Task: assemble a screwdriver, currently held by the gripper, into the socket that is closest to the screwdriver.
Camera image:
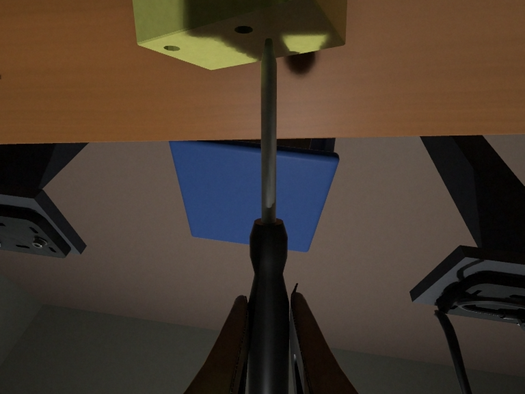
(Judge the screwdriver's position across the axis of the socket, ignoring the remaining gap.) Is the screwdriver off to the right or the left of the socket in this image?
The right
